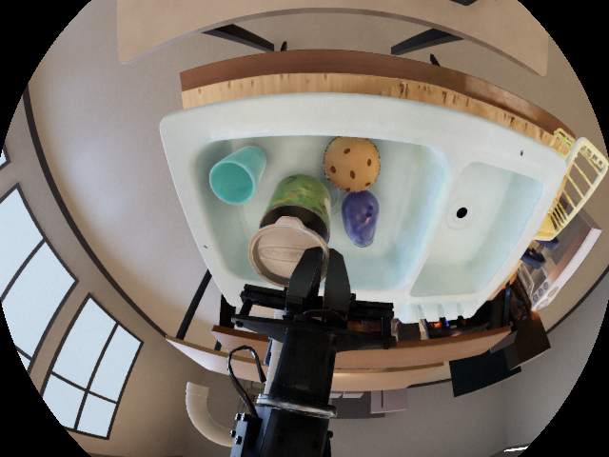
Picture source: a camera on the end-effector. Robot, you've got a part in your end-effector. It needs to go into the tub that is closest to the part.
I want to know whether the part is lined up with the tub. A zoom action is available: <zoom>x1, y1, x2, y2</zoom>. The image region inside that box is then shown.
<zoom>210, 170, 330, 290</zoom>
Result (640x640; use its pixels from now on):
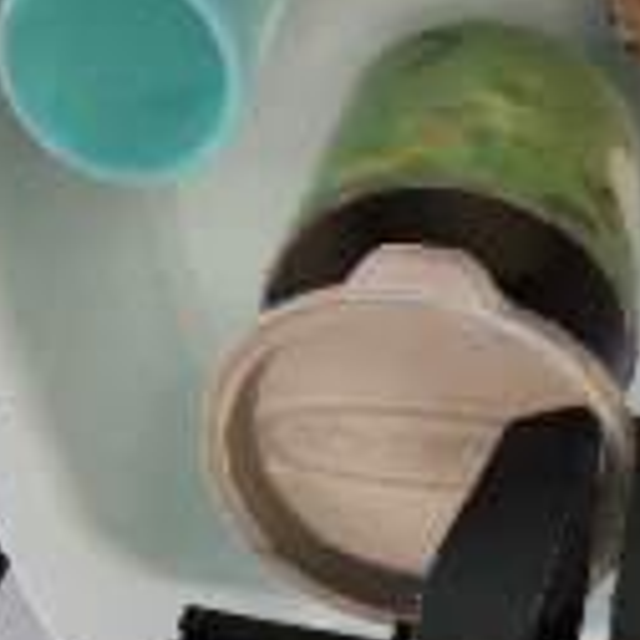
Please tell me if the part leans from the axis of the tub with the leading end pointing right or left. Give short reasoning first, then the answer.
Leading end at x=428, y=438
10 mm back along its center line: x=414, y=480
If it were straight, that would be at x=416, y=488
The difference has a component of 3.7 px left
At about 7.05 px/mm, that's 3.7 / 7.05 = 0.5 mm
Its tail end leans asin(0.5 / 10) = 3° that way, so its leading end points right
So: right
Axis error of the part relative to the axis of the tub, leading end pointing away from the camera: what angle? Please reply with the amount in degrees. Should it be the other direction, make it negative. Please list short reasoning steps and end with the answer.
Leading end at x=428, y=438
10 mm back along its center line: x=414, y=480
If it were straight, that would be at x=416, y=488
The difference has a component of 7.0 px toward the camera
At about 4.59 px/mm, that's 7.0 / 4.59 = 1.5 mm
Its tail end leans asin(1.5 / 10) = 9° that way, so its leading end points away from the camera
So: 9
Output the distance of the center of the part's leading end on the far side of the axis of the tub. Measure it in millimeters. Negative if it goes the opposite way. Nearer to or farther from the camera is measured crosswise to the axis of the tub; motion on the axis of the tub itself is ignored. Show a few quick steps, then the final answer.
Leading end at x=428, y=438, tub at x=446, y=339
Gap along the axis ≈ 22.1 mm
Pushed straight in, it lands at x=450, y=342
Its miss has a component of 1.1 px away from the camera
Scale that way ≈ 4.59 px/mm
Offset = 1.1 / 4.59 = 0.2 mm
So: 0.2
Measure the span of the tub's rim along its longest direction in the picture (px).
360 px
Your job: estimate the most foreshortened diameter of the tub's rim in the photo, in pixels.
270 px
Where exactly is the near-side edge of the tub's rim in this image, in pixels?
x=480, y=192
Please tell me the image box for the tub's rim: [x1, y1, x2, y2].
[271, 186, 629, 465]
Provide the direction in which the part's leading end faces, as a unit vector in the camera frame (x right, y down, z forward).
[0.14, -0.50, 0.86]
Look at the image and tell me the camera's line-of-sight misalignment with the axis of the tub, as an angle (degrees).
42°
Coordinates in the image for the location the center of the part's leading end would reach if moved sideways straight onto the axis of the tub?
x=423, y=436
